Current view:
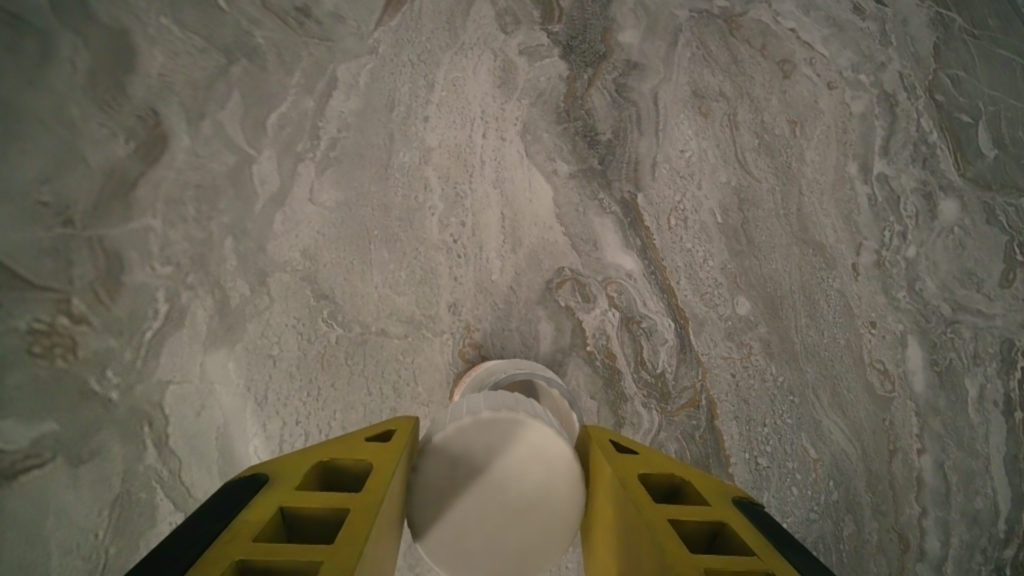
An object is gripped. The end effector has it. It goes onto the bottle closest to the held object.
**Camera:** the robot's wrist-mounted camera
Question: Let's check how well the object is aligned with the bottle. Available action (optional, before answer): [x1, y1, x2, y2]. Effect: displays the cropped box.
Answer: [330, 226, 680, 576]
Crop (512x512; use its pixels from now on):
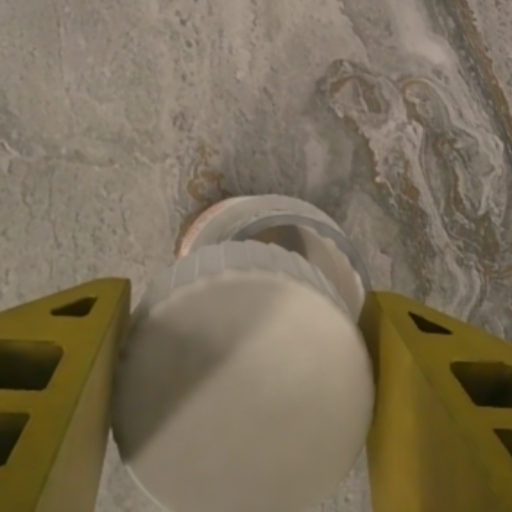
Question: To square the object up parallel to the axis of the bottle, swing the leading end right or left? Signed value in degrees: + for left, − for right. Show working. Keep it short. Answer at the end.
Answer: Leading end at (240, 355)
10 mm back along its center line: (243, 384)
If it were straight, that would be at (247, 372)
The difference has a component of 3.4 px left
At about 6.18 px/mm, that's 3.4 / 6.18 = 0.6 mm
Its rear end leans asin(0.6 / 10) = 3° that way, so its leading end points right
Answer: 3
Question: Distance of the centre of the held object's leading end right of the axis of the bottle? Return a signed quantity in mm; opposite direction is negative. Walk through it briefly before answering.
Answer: Leading end at (240, 355), bottle at (289, 304)
Gap along the axis ≈ 10.2 mm
Pushed straight on, it lands at (234, 342)
Its miss has a component of 54.6 px left
Scale that way ≈ 5.01 px/mm
Offset = 54.6 / 5.01 = 10.9 mm
Answer: -10.9
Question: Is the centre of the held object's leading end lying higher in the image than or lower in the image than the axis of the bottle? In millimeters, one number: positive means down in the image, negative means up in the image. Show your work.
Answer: Leading end at (240, 355), bottle at (289, 304)
Gap along the axis ≈ 10.2 mm
Pushed straight on, it lands at (234, 342)
Its miss has a component of 35.7 px down in the image
Scale that way ≈ 5.35 px/mm
Offset = 35.7 / 5.35 = 6.7 mm
Answer: 6.7
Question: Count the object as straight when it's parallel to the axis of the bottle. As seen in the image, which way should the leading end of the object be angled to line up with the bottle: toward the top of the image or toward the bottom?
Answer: bottom
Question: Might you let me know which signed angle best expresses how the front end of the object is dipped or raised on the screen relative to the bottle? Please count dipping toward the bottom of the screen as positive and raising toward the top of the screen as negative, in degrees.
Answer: -11°
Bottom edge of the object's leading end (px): (238, 472)
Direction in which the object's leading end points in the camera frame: [-0.09, -0.01, 1.00]
